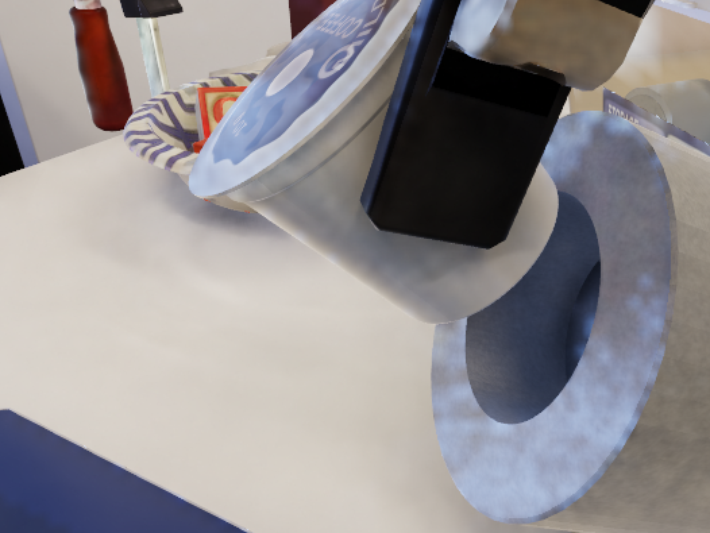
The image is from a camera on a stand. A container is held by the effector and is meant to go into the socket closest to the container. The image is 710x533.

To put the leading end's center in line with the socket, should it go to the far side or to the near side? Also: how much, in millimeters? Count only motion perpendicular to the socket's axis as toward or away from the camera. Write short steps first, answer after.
Leading end at (476, 243), socket at (523, 303)
Gap along the axis ≈ 14.1 mm
Pushed straight in, it lands at (537, 262)
Its miss has a component of 1.3 px to the near side
Scale that way ≈ 2.62 px/mm
Offset = 1.3 / 2.62 = 0.5 mm
=> 0.5 mm to the far side
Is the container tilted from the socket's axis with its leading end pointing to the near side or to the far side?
far side
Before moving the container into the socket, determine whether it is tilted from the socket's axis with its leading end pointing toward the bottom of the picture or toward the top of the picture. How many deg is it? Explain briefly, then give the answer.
Leading end at (476, 243)
30 mm back along its center line: (371, 135)
If it were straight, that would be at (326, 196)
The difference has a component of 68.7 px toward the top of the picture
At about 5.88 px/mm, that's 68.7 / 5.88 = 11.7 mm
Its back end leans asin(11.7 / 30) = 23° that way, so its leading end points toward the bottom of the picture
=> 23° down
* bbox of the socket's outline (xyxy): [465, 191, 600, 423]
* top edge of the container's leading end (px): (528, 168)
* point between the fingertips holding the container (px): (392, 169)
